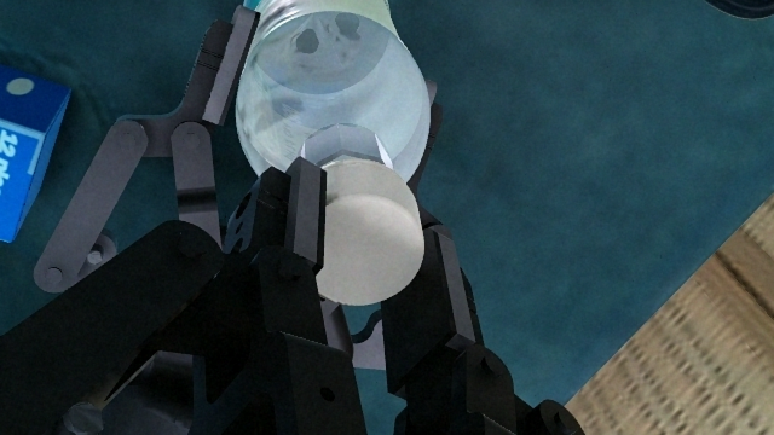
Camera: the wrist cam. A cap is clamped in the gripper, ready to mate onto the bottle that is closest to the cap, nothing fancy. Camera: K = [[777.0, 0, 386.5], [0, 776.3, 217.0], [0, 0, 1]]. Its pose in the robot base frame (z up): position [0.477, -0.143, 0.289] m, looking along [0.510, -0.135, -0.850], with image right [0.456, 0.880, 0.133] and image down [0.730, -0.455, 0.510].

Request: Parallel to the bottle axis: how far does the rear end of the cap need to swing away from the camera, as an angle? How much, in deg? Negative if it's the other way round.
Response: +1
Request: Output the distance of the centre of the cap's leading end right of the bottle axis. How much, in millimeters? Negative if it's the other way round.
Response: 0
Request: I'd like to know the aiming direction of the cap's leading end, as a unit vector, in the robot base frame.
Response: [0.02, 0.02, -1.00]
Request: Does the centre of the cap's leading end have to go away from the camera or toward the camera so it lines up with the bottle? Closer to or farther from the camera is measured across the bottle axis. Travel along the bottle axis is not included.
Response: toward
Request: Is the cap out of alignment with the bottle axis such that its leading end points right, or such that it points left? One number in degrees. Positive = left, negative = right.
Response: -1
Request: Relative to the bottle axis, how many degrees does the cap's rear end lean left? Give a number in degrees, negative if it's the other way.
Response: +1
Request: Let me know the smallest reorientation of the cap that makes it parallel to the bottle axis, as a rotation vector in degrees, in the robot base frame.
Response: [-1, 1, 0]
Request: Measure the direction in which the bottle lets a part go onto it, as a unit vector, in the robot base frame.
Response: [0.00, 0.00, -1.00]
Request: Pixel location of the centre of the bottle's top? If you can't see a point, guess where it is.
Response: (348, 195)
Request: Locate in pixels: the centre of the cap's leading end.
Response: (353, 212)
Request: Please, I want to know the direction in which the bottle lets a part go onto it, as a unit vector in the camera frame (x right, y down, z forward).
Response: [-0.13, -0.51, 0.85]
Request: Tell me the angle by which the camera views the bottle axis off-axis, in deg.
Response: 30 deg
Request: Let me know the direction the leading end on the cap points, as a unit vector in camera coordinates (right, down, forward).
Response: [-0.11, -0.50, 0.86]
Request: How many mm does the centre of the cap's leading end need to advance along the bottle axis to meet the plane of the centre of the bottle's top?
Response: 3 mm
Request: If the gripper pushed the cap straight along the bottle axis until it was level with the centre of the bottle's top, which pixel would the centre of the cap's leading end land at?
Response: (352, 206)
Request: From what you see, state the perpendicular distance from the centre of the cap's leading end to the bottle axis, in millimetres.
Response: 3 mm
